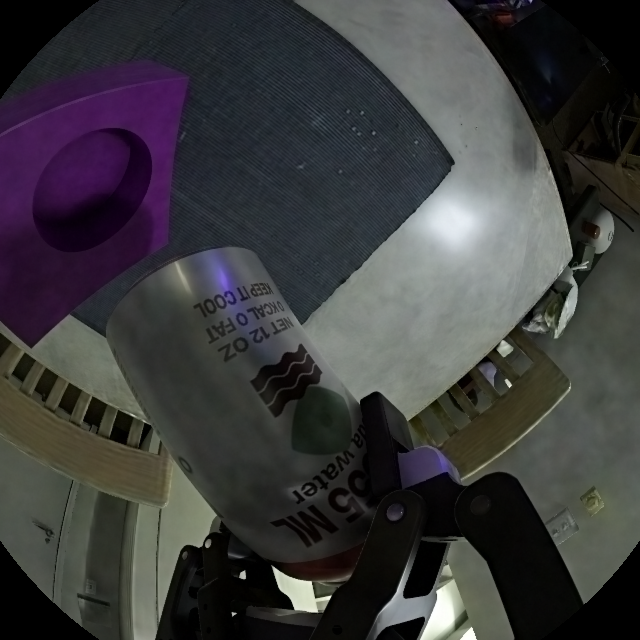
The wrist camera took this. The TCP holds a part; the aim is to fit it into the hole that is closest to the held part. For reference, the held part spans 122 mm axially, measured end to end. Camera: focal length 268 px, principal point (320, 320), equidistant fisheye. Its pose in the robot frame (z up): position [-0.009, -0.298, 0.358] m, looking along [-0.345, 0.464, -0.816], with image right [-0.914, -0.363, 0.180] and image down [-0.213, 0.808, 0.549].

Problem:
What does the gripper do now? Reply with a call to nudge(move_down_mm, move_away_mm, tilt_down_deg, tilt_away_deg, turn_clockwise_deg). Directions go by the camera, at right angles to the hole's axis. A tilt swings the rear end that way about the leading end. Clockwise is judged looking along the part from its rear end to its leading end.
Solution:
nudge(0.8, -0.7, -13, 2, 0)
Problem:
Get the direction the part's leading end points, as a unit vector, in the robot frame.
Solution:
[0.68, -0.41, -0.61]
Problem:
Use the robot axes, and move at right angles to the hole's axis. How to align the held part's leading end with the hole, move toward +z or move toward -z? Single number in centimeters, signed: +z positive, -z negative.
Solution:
+0.09
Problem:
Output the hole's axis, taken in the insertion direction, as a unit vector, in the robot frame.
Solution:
[0.83, -0.30, -0.47]
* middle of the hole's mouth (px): (94, 194)
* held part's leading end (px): (177, 291)
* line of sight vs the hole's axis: 39 deg
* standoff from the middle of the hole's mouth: 7.63 cm
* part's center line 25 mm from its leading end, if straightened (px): (220, 336)
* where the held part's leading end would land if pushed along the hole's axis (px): (96, 194)
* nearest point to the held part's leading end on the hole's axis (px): (175, 292)
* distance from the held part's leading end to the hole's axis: 0.11 cm
